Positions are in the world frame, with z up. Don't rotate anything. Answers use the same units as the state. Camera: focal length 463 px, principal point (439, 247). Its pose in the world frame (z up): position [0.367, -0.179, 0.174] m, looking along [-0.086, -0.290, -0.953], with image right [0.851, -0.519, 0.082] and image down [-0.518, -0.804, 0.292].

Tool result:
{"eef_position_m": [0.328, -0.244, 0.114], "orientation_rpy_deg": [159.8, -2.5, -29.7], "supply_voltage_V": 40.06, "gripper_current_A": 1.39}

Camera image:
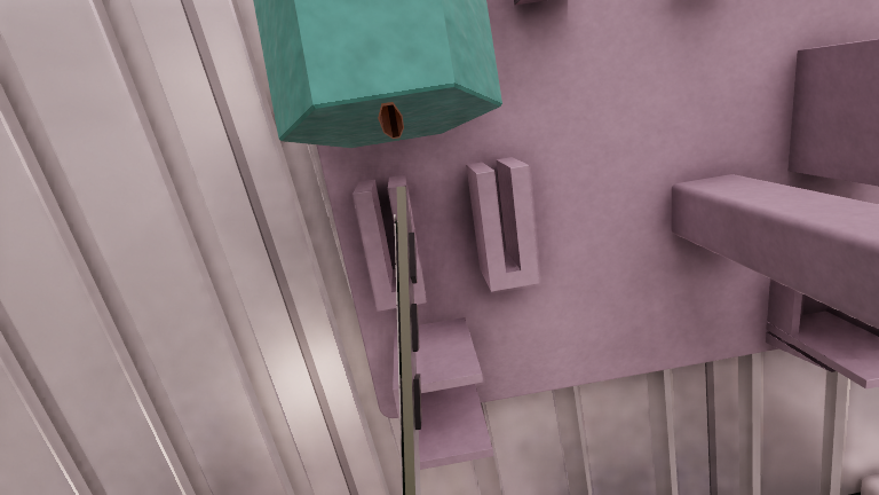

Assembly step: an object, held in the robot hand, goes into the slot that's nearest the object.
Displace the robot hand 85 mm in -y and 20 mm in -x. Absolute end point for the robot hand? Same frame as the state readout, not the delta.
[0.308, -0.329, 0.114]
